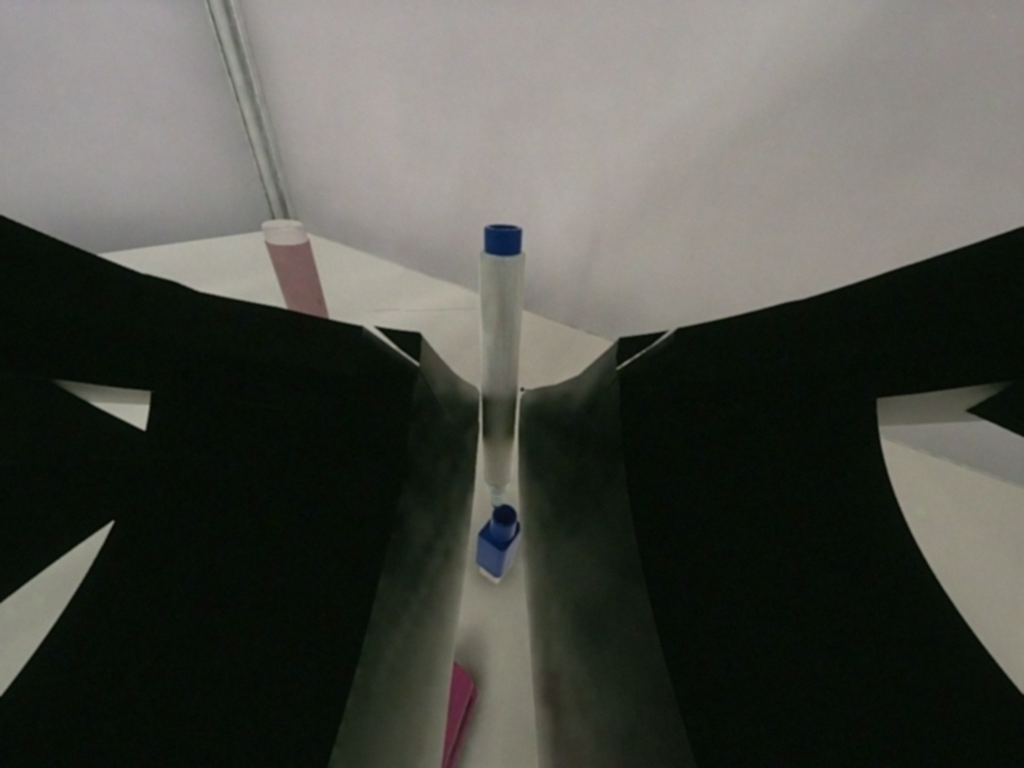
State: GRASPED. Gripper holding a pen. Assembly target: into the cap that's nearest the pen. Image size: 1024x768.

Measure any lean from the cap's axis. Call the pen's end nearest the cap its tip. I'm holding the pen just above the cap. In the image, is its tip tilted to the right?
Yes

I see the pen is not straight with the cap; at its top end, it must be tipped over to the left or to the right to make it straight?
It must be tipped to the right.

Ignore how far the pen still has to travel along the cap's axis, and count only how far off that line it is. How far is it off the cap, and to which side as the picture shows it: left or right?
3.1 mm to the left

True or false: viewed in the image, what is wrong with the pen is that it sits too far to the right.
False

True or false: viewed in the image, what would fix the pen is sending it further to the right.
True

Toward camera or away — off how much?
0.7 mm toward the camera.

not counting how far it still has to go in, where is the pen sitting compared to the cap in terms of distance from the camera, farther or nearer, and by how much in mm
nearer, 0.7 mm

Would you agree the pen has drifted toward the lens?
Yes

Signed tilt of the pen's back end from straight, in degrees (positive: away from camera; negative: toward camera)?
+3.3°

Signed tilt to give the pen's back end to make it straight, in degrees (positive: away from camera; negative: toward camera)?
-3.3°

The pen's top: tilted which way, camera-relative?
Away from the camera.
